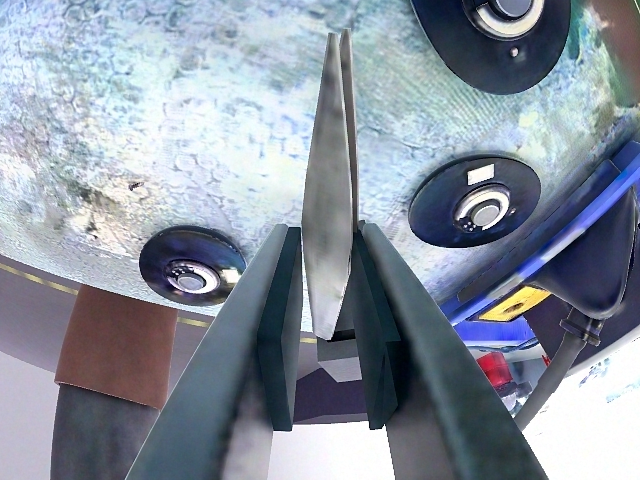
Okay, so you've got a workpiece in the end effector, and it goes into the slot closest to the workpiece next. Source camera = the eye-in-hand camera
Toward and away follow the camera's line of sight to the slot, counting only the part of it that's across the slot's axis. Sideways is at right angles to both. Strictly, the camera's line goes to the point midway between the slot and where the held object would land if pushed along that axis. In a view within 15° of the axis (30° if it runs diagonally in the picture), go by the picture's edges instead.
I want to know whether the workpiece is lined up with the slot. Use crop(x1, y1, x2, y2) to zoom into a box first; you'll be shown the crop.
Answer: crop(260, 260, 390, 390)
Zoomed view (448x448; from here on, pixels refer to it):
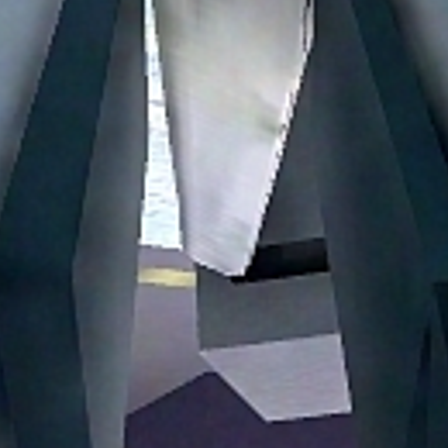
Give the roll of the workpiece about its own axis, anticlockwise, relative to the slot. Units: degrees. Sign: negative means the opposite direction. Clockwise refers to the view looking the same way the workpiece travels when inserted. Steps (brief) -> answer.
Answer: Across its leading end, its midline runs from (189, 249) to (240, 272)
Matched to the slot, that would run from (186, 261) to (242, 259)
So it's rolled about 29° clockwise
=> -29
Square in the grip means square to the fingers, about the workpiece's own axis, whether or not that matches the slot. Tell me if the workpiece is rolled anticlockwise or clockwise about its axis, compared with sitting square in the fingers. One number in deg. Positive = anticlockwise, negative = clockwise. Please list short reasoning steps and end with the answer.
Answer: Across its leading end, its midline runs from (189, 249) to (240, 272)
Square in the fingers, that would run from (186, 260) to (242, 260)
So it's rolled about 26° clockwise
=> -26
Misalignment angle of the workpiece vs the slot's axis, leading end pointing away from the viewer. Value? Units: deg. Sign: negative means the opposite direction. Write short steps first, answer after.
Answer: Leading end at (214, 260)
50 mm back along its center line: (227, 73)
If it were straight, that would be at (91, 77)
The difference has a component of 54.5 px toward the viewer
At about 9.02 px/mm, that's 54.5 / 9.02 = 6.0 mm
Its back end leans asin(6.0 / 50) = 7° that way, so its leading end points away from the viewer
=> +7
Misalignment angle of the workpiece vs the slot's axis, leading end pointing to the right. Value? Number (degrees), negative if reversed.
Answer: -13
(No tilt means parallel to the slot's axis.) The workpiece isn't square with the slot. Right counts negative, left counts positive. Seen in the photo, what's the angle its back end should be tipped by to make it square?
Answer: 13°
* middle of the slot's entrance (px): (280, 260)
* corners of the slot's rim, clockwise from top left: (228, 250), (329, 236), (333, 270), (230, 285)
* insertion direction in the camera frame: [0.23, 0.61, 0.76]
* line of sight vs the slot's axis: 22°
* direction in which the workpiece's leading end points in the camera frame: [-0.02, 0.62, 0.78]
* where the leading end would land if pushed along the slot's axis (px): (219, 267)
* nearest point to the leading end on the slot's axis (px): (276, 254)
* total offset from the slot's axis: 8.4 mm
